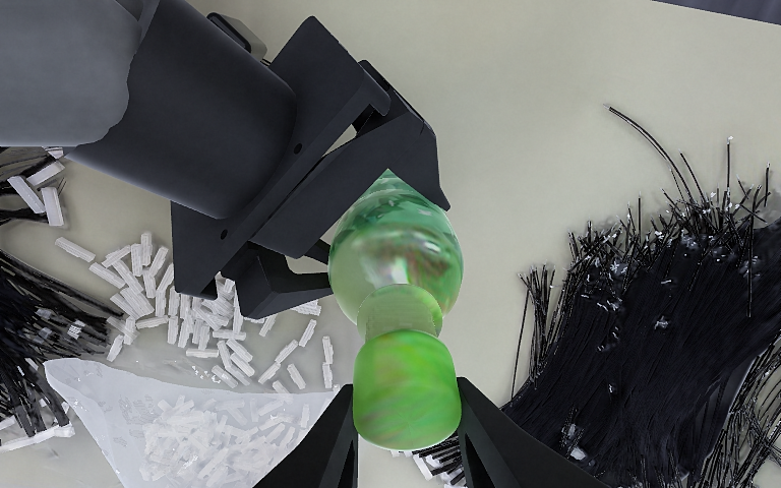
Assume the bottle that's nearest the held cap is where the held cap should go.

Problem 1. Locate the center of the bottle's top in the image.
(402, 354)
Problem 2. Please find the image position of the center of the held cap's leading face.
(403, 364)
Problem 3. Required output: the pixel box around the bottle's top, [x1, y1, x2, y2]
[364, 322, 439, 383]
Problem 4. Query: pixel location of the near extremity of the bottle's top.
(400, 322)
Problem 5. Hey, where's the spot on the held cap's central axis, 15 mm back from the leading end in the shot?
(406, 407)
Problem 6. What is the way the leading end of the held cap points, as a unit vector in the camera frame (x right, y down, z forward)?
[-0.04, -0.51, 0.86]
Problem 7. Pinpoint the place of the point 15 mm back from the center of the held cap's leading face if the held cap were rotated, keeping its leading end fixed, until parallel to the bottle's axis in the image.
(405, 402)
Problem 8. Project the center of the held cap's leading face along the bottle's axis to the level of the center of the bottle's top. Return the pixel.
(402, 352)
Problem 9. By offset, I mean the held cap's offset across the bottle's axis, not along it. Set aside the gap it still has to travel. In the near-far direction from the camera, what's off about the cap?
It's too near the camera.
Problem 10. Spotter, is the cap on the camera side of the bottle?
Yes
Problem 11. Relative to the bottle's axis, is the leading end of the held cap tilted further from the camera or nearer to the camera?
Nearer
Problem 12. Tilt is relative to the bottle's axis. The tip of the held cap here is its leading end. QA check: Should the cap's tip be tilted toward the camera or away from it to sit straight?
The tip should be tilted 8° away from the camera.
